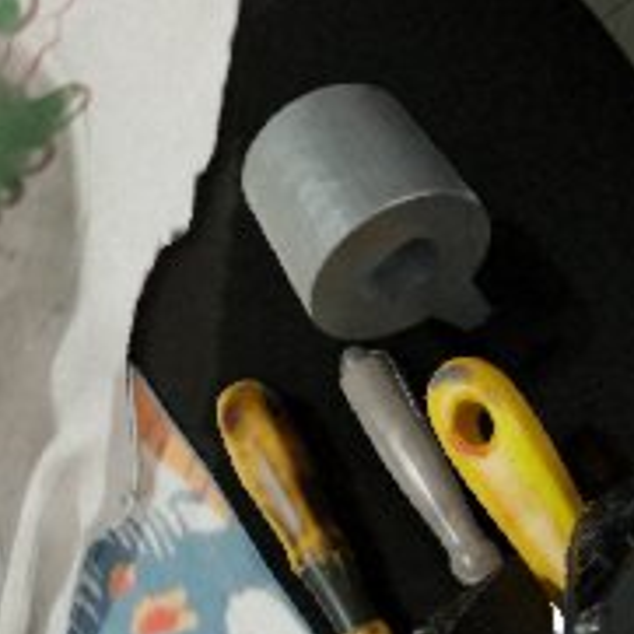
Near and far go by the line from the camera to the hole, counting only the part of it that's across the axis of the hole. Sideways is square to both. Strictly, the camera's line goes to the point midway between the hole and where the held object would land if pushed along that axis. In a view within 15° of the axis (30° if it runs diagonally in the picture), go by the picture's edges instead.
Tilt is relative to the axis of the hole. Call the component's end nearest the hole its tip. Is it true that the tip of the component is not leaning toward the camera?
No

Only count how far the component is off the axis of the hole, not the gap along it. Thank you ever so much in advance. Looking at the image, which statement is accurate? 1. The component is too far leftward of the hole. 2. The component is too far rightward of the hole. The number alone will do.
1

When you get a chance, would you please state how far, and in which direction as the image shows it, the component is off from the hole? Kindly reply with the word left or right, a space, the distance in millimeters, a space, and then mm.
left 3.3 mm

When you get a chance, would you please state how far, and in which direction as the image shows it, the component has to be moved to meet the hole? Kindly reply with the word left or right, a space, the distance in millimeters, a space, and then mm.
right 3.3 mm
